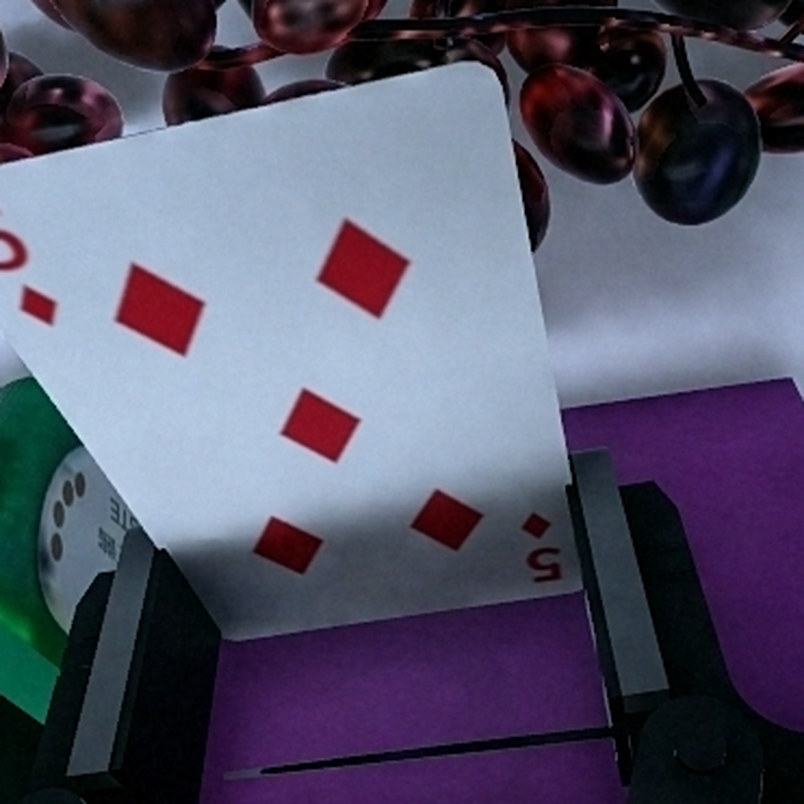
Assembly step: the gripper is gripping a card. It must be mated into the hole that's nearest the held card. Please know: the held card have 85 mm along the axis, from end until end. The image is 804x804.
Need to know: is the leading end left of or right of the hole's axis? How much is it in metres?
0.001 m left
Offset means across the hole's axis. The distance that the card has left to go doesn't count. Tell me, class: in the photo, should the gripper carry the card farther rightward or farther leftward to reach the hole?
It should carry it farther rightward.
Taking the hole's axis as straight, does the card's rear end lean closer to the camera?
yes
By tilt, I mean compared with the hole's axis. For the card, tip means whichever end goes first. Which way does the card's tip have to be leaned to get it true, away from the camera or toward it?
Toward
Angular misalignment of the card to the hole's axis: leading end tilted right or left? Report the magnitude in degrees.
4° right
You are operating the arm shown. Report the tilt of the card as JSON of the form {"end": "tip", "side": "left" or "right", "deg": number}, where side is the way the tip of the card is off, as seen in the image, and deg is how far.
{"end": "tip", "side": "right", "deg": 4}
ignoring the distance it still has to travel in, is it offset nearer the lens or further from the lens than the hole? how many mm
further from the lens, 14 mm
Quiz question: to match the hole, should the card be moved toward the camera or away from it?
Toward it
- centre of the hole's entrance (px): [449, 749]
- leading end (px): [403, 615]
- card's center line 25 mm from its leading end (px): [359, 517]
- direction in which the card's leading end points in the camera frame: [0.20, 0.71, 0.68]
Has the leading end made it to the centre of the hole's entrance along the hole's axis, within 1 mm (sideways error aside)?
no
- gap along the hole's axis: 0.015 m
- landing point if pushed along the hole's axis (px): [421, 676]
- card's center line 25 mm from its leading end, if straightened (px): [367, 496]
